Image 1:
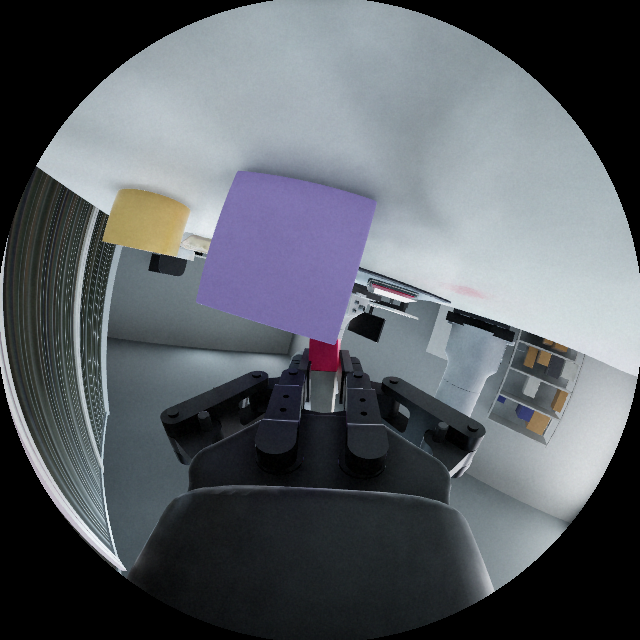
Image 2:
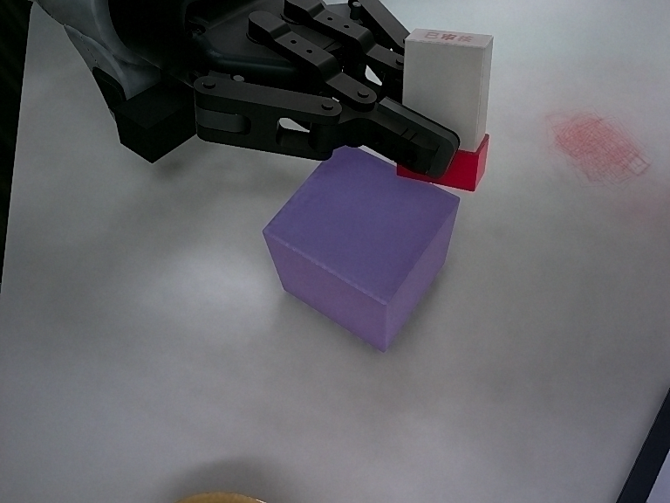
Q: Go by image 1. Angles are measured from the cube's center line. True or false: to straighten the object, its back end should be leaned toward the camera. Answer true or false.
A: false
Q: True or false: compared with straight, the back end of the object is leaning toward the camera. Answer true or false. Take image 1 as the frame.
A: true
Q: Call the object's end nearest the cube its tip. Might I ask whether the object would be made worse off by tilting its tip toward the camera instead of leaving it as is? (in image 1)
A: No
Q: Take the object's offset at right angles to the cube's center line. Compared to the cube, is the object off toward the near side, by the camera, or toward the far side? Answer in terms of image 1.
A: Toward the far side, 21 mm.
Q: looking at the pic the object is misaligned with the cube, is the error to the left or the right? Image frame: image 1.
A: to the right
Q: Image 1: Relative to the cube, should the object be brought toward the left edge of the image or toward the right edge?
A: It should be brought toward the left edge.
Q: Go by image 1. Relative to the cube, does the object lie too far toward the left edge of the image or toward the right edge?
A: It lies too far toward the right edge.
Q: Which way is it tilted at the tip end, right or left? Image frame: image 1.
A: left
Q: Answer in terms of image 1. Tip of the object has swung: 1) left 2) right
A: 1
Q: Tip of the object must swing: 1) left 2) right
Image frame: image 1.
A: 2
